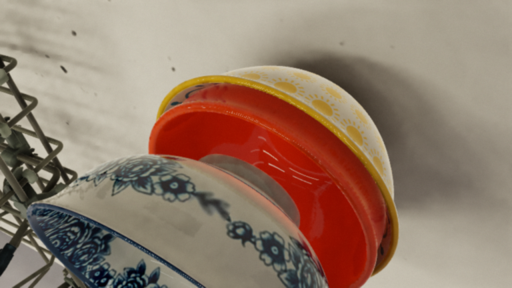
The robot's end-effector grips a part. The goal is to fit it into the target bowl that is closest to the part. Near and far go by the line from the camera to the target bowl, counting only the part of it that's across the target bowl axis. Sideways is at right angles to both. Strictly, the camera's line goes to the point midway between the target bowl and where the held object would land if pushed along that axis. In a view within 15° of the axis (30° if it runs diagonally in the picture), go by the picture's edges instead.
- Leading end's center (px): (249, 192)
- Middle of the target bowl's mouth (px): (250, 210)
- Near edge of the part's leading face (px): (265, 170)
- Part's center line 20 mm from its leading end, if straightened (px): (222, 228)
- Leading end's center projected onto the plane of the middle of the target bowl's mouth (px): (254, 185)

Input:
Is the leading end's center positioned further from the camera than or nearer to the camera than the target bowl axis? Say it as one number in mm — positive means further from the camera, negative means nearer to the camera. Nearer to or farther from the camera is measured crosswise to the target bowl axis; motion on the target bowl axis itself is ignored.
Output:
-17

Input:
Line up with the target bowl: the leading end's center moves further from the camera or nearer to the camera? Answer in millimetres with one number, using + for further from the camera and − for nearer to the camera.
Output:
17

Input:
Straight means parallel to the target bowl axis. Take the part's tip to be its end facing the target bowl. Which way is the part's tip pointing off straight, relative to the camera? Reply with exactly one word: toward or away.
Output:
toward

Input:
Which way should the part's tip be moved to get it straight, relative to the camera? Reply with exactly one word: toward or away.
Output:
away
